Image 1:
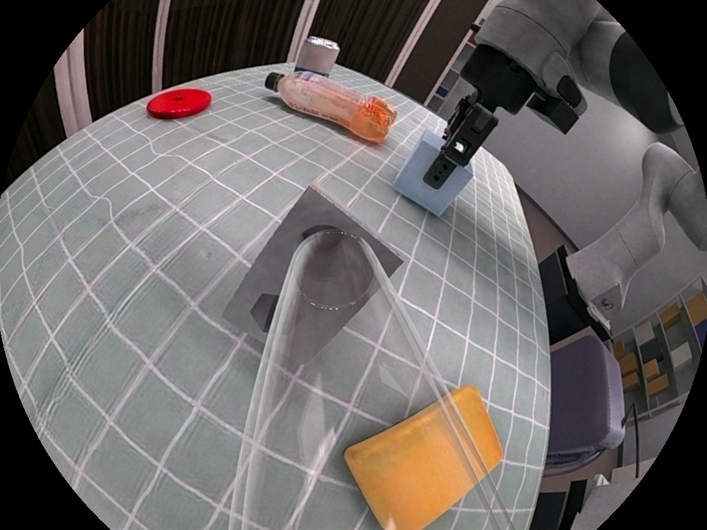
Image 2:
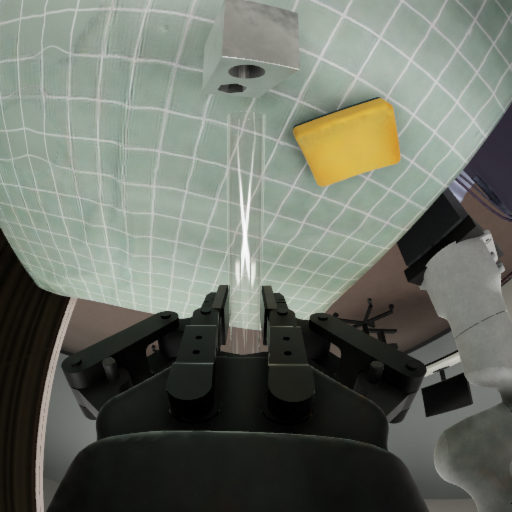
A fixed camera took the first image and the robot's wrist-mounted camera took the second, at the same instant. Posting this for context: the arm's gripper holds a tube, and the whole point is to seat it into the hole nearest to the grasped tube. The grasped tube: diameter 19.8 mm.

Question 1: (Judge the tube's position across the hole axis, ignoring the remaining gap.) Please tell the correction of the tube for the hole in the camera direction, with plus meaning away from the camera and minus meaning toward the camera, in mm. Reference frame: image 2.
+6.1 mm
